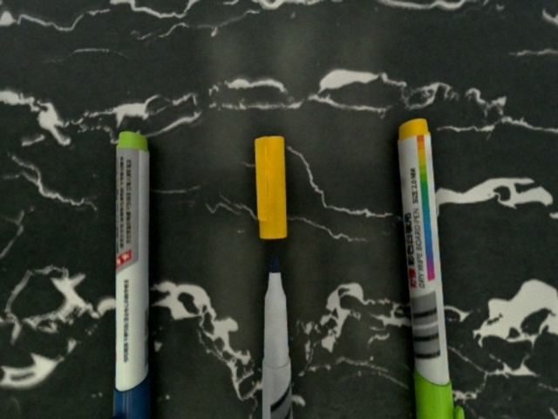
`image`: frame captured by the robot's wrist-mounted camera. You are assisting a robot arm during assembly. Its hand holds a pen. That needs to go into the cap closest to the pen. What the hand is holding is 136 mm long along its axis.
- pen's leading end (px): (274, 253)
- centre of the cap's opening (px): (273, 237)
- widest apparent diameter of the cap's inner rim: 23 px
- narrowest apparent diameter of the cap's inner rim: 3 px
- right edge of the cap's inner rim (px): (284, 236)
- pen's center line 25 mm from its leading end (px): (275, 322)
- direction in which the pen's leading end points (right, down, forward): [-0.02, -0.97, 0.23]
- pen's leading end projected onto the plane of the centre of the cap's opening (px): (273, 237)
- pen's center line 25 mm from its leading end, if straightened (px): (277, 315)

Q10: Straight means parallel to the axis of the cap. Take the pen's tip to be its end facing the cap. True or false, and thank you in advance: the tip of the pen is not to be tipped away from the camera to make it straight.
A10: True

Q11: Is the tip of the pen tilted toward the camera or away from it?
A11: away

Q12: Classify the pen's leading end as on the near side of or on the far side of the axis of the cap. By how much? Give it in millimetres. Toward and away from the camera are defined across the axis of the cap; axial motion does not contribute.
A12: Hard to tell from this view: somewhere between 8 mm to the near side and 7 mm to the far side. A closer look or another angle would help.

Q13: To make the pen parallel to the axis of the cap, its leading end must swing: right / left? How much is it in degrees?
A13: left, 1 degree
